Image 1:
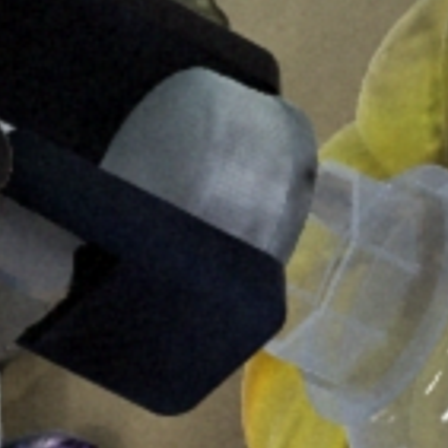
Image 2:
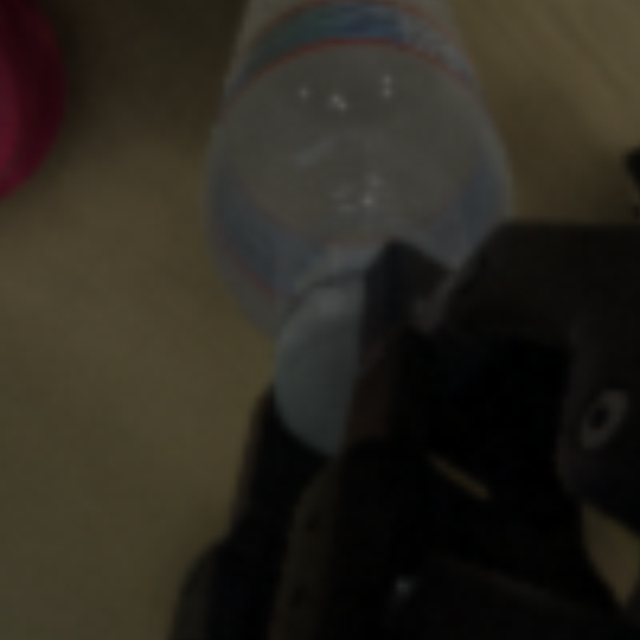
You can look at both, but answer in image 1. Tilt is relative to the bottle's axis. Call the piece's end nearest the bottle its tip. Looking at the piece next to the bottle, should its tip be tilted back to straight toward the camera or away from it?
Its tip should be tilted back toward the camera.
